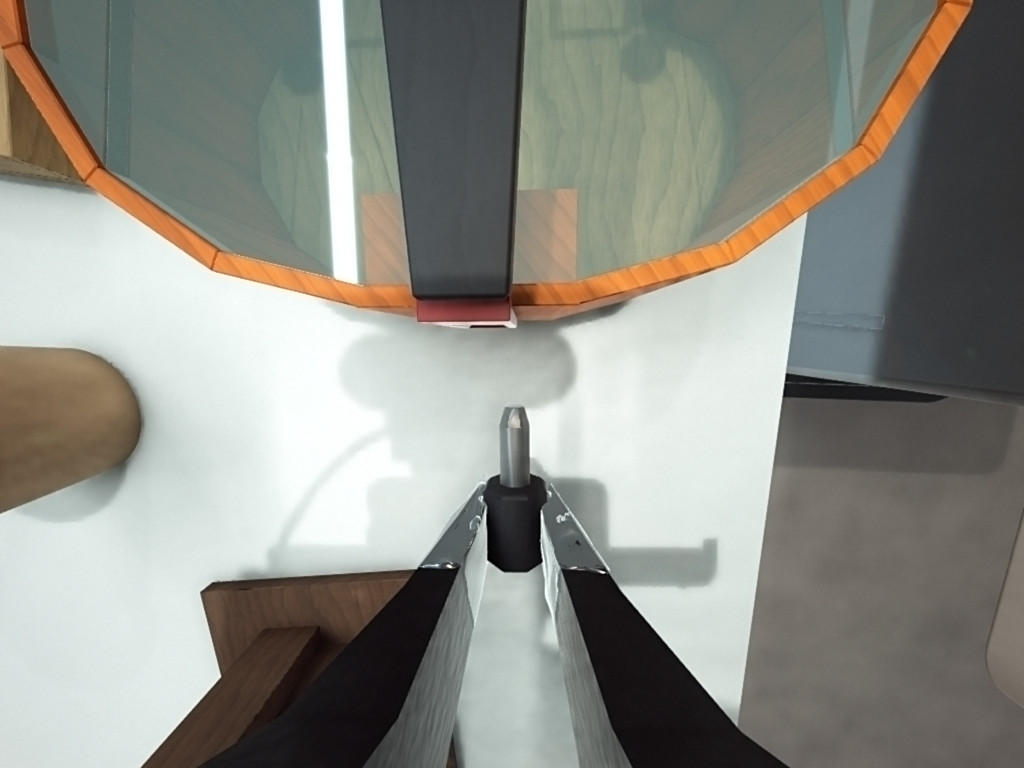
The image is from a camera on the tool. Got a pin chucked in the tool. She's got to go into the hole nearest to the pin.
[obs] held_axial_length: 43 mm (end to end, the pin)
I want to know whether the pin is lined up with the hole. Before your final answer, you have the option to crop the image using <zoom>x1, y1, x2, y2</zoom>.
<zoom>400, 260, 620, 480</zoom>
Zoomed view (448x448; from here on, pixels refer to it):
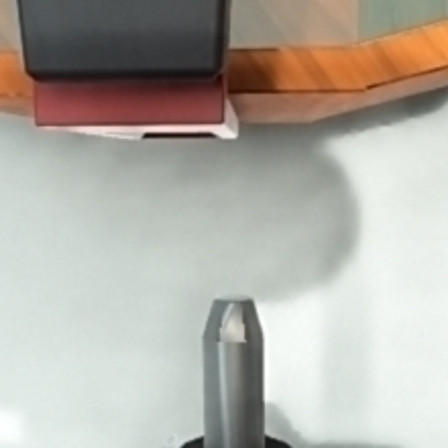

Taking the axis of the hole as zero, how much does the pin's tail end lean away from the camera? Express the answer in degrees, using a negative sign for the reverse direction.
-2

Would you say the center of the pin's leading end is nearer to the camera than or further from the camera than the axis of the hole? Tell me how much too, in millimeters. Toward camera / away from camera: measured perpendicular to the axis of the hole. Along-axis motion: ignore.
Hard to tell from this view: probably between 14.0 mm nearer and 6.0 mm further. A closer look or another angle would help.

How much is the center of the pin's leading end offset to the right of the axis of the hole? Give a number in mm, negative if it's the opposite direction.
7.7

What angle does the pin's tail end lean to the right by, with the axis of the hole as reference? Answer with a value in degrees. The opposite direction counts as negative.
0

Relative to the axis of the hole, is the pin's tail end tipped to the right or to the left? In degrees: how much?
0 degrees

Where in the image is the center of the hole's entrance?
[168, 134]

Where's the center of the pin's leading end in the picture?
[233, 297]

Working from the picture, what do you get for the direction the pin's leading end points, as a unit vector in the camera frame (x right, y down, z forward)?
[-0.01, -0.99, -0.12]

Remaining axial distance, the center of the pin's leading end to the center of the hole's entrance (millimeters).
21.1 mm

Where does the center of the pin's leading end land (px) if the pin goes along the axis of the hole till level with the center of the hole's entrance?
[230, 133]

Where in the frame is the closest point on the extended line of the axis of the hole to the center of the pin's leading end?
[173, 301]
